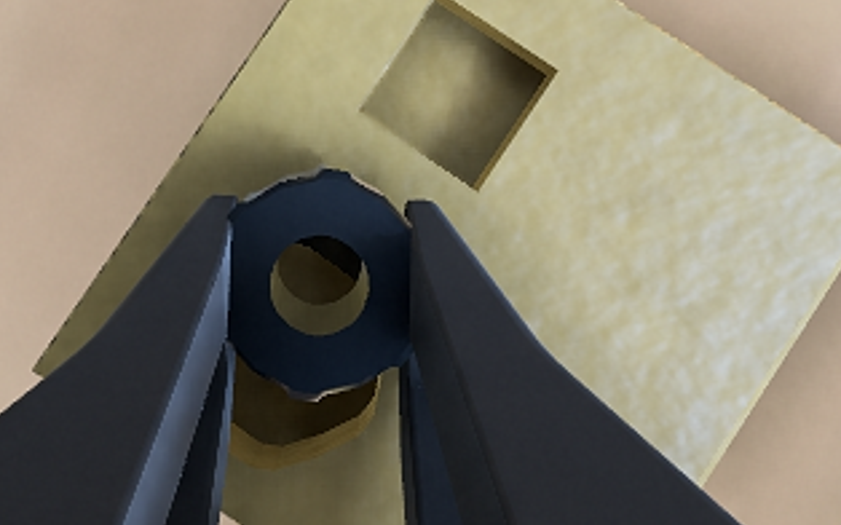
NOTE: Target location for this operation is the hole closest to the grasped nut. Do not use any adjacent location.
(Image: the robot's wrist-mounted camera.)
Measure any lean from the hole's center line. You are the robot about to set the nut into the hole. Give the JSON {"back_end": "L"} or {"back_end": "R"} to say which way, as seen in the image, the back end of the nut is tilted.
{"back_end": "R"}
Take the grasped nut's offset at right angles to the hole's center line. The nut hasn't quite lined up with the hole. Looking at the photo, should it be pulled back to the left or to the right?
It should be pulled back to the left.
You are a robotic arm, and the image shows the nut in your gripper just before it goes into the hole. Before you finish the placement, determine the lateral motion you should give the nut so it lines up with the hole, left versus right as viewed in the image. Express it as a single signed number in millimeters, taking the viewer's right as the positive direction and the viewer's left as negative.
-4.7 mm
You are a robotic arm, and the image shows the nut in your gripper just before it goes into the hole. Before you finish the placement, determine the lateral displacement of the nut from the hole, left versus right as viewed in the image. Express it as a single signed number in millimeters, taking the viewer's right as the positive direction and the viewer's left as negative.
+4.7 mm
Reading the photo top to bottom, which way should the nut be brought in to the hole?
Toward the bottom
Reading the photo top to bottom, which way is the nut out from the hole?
Toward the top
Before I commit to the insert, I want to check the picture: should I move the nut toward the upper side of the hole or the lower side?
Move it toward the lower side in the picture.
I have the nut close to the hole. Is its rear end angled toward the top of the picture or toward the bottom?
Bottom
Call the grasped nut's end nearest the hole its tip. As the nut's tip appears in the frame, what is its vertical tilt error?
Tip tilted up
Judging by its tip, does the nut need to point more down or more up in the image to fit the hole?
down
